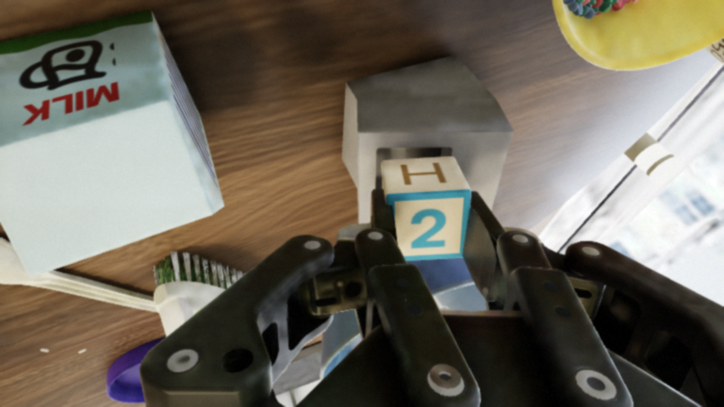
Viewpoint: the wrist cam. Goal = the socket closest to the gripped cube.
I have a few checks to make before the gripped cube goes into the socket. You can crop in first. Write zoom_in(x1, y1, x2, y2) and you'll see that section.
zoom_in(300, 110, 490, 300)
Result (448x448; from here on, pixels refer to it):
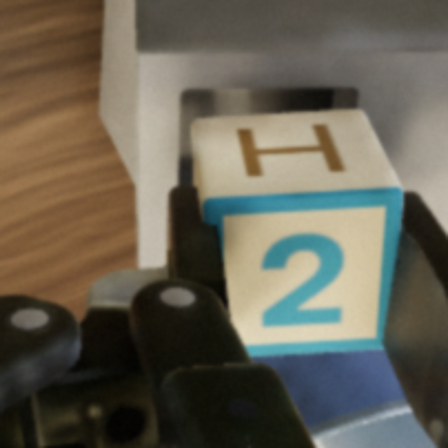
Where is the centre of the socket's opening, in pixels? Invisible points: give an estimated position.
x=263, y=160
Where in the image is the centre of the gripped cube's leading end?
x=276, y=187
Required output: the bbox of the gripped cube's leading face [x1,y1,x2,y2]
[190, 105, 364, 262]
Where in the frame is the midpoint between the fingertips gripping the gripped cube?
x=286, y=240
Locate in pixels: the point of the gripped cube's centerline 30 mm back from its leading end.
x=301, y=278
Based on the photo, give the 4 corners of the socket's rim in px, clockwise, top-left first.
x=180, y=88, x=360, y=87, x=336, y=223, x=176, y=225
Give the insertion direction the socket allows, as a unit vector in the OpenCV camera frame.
[-0.02, -0.66, 0.75]
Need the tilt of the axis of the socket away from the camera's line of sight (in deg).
38°
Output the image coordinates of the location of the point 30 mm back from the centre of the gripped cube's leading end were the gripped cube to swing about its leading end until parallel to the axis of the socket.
x=298, y=305
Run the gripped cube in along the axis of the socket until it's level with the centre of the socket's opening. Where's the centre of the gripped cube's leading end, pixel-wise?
x=270, y=157
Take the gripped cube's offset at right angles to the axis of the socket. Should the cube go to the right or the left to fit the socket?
It should go to the left.
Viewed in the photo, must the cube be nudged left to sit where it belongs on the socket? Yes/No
Yes
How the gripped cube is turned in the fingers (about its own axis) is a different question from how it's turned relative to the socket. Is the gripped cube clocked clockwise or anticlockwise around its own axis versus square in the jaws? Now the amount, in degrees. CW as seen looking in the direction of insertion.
anticlockwise, 6°
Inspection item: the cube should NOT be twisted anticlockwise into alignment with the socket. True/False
True
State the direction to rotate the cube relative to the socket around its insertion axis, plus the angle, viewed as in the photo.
clockwise, 3°
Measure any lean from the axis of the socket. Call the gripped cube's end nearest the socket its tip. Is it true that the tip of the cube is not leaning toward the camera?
Yes
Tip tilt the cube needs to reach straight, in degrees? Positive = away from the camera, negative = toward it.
-11°
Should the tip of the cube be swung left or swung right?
It should be swung right.
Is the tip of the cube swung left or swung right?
It's swung left.
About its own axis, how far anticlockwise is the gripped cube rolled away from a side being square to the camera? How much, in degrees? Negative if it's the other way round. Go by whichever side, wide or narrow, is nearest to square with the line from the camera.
-14
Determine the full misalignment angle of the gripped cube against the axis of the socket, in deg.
11°
